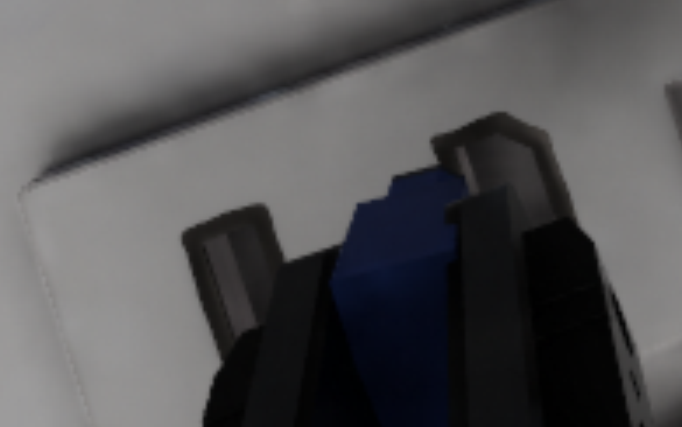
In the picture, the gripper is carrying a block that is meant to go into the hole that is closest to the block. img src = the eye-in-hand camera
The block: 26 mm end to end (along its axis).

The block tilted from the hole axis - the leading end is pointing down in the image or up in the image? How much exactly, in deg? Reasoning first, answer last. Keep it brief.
Leading end at (443, 231)
20 mm back along its center line: (427, 326)
If it were straight, that would be at (428, 286)
The difference has a component of 41.3 px down in the image
At about 10.14 px/mm, that's 41.3 / 10.14 = 4.1 mm
Its tail end leans asin(4.1 / 20) = 12° that way, so its leading end points up in the image
So: 12° up
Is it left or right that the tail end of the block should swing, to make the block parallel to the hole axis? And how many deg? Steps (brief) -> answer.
Leading end at (443, 231)
20 mm back along its center line: (427, 326)
If it were straight, that would be at (428, 286)
The difference has a component of 1.0 px left
At about 10.0 px/mm, that's 1.0 / 10.0 = 0.1 mm
Its tail end leans asin(0.1 / 20) = 0° that way
So: 0°
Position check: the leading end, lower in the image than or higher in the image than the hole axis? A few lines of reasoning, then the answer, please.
Leading end at (443, 231), hole at (510, 202)
Gap along the axis ≈ 21.0 mm
Pushed straight in, it lands at (455, 188)
Its miss has a component of 14.6 px up in the image
Scale that way ≈ 7.43 px/mm
Offset = 14.6 / 7.43 = 2.0 mm
So: Higher
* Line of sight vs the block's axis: 27°
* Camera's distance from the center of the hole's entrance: 16.3 cm
